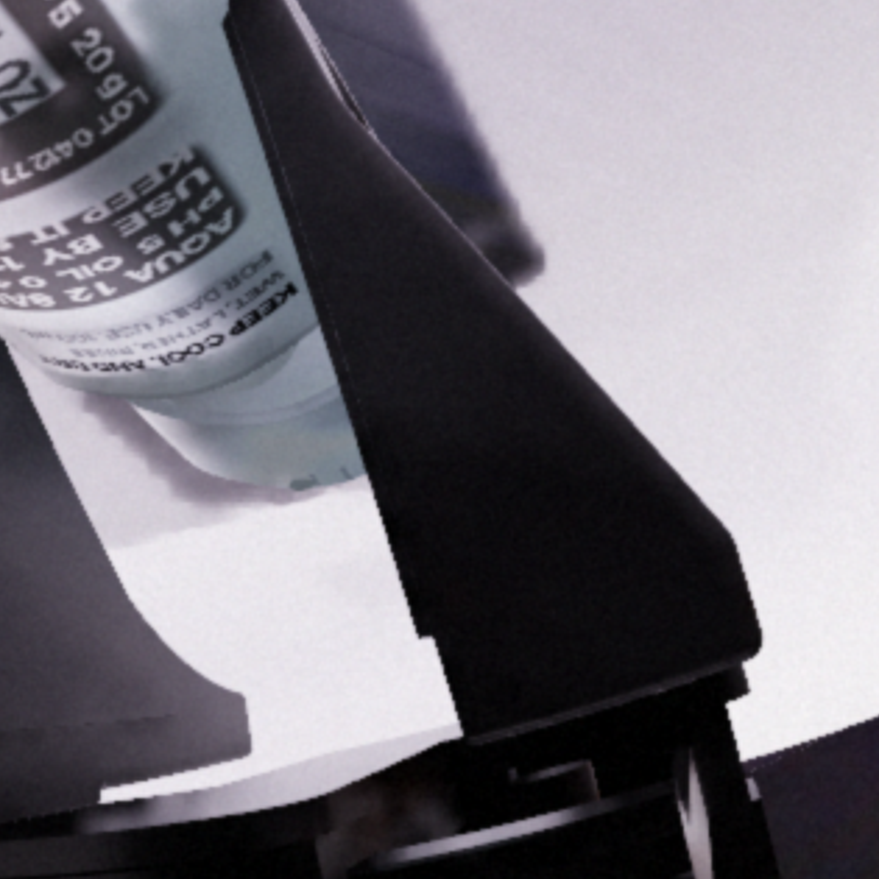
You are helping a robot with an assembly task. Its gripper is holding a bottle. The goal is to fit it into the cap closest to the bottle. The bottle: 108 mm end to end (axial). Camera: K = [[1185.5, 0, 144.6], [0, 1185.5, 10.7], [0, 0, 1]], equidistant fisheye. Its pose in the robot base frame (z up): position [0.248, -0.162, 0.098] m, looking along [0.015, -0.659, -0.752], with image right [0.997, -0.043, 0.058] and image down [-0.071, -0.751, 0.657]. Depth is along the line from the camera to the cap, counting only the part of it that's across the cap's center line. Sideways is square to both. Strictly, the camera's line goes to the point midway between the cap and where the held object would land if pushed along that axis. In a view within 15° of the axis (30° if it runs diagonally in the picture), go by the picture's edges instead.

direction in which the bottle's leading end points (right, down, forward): [0.45, 0.64, 0.62]
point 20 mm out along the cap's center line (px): (213, 230)
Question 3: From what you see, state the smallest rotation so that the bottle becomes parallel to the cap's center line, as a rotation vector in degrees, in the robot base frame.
[-1, -1, -1]
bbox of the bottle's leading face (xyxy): [174, 267, 305, 394]
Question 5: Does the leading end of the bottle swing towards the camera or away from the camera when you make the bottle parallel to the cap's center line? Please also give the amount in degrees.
towards, 1 degree
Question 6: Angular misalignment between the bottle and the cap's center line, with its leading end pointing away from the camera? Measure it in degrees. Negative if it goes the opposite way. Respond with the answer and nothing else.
+1
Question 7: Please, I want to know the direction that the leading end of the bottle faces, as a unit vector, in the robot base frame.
[0.41, -0.91, -0.02]
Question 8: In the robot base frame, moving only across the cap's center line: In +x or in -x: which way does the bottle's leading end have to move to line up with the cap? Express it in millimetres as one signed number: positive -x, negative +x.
-4.5
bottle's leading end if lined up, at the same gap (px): (274, 313)
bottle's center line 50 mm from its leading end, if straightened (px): (45, 80)
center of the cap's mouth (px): (275, 315)
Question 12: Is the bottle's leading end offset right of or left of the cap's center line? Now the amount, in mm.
left, 4.7 mm
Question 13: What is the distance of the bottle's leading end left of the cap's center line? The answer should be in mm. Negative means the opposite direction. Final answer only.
+4.7
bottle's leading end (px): (238, 329)
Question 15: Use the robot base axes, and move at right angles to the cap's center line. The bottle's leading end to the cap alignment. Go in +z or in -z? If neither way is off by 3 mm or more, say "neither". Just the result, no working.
neither
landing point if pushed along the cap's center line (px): (239, 330)
